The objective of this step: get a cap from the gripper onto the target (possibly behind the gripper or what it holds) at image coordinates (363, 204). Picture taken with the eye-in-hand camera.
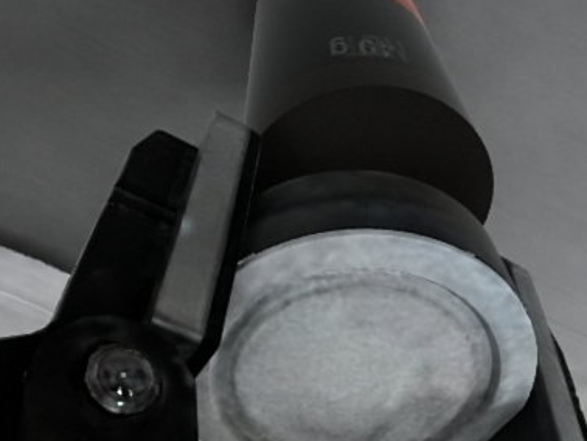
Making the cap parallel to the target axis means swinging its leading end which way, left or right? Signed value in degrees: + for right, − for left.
+1
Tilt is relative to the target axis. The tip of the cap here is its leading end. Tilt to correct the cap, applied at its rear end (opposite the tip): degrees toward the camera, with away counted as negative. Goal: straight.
-4°
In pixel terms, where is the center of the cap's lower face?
[345, 310]
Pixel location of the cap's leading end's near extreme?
[323, 172]
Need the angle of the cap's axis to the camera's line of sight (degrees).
40
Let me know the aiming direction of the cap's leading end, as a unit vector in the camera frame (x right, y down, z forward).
[-0.01, -0.55, 0.84]
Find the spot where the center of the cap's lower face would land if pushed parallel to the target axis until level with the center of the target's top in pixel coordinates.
[334, 207]
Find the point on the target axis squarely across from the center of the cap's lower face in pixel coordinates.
[381, 307]
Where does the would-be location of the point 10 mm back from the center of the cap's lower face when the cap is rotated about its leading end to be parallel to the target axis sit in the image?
[351, 371]
